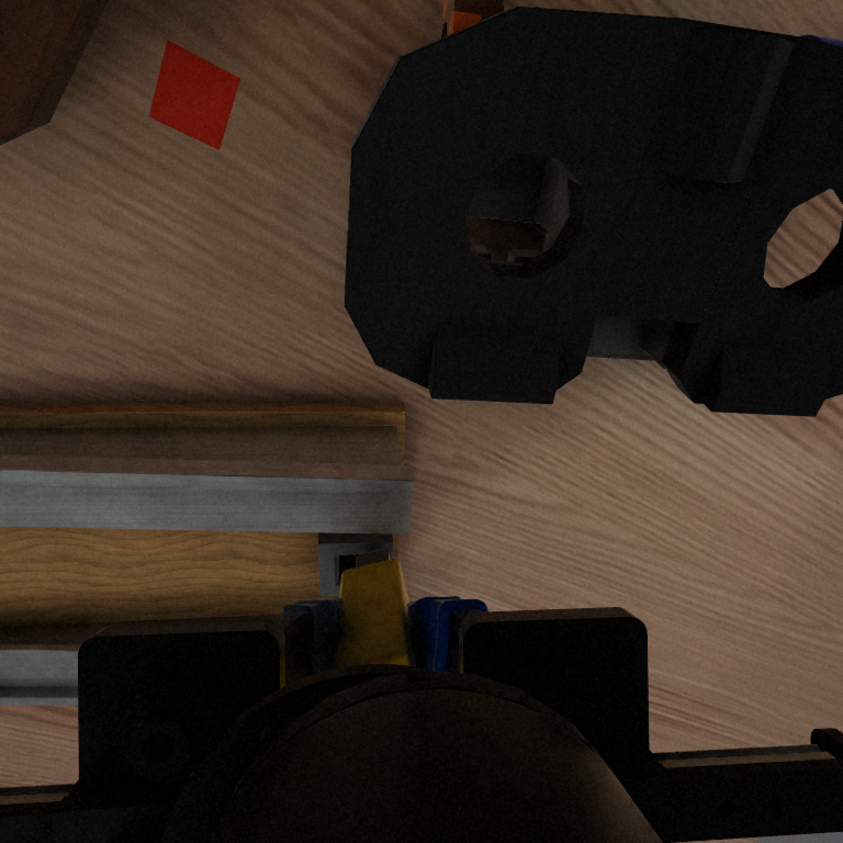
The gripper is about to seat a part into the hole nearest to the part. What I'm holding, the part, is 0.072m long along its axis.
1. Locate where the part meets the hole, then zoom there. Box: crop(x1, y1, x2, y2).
crop(290, 470, 530, 710)
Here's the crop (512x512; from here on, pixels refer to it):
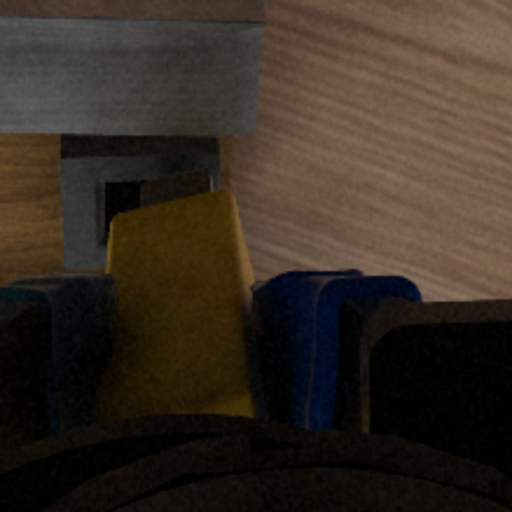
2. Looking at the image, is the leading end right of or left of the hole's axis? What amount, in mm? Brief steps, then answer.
Leading end at [182, 198], hole at [140, 213]
Gap along the axis ≈ 4.3 mm
Pushed straight in, it lands at [181, 181]
Its miss has a component of 42.0 px right
Scale that way ≈ 5.61 px/mm
Offset = 42.0 / 5.61 = 7.5 mm
Final answer: Right, 7.5 mm
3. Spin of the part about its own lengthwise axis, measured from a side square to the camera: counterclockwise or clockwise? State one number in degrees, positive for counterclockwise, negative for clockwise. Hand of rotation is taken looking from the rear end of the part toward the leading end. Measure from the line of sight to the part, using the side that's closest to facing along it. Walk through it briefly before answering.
Across its leading end, its midline runs from [152, 205] to [212, 191]
Square to the camera, that would run from [151, 200] to [213, 197]
So it's rolled about 11° counterclockwise
Final answer: 11
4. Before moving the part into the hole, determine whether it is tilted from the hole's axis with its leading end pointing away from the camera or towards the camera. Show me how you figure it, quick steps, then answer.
Leading end at [182, 198]
50 mm back along its center line: [187, 369]
If it were straight, that would be at [197, 456]
The difference has a component of 71.4 px towards the camera
At about 4.57 px/mm, that's 71.4 / 4.57 = 15.6 mm
Its rear end leans asin(15.6 / 50) = 18° that way, so its leading end points away from the camera
Final answer: Away
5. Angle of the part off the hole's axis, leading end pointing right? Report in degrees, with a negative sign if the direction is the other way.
1
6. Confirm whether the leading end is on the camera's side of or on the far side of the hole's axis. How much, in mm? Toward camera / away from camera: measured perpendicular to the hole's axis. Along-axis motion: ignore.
Camera's side, 7.4 mm
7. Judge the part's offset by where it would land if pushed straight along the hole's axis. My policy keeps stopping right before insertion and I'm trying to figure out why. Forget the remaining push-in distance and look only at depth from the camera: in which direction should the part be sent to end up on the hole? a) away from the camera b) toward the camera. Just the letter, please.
a
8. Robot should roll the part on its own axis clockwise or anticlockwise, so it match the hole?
clockwise
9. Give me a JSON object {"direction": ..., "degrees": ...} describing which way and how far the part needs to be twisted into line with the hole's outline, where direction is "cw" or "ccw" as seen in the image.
{"direction": "cw", "degrees": 14}
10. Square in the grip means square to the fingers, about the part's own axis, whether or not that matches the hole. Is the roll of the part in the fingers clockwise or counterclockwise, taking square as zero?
Counterclockwise
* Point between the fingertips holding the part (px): [186, 339]
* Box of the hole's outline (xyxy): [97, 181, 183, 244]
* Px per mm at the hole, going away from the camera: 4.0
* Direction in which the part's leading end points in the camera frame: [-0.09, -0.23, 0.97]
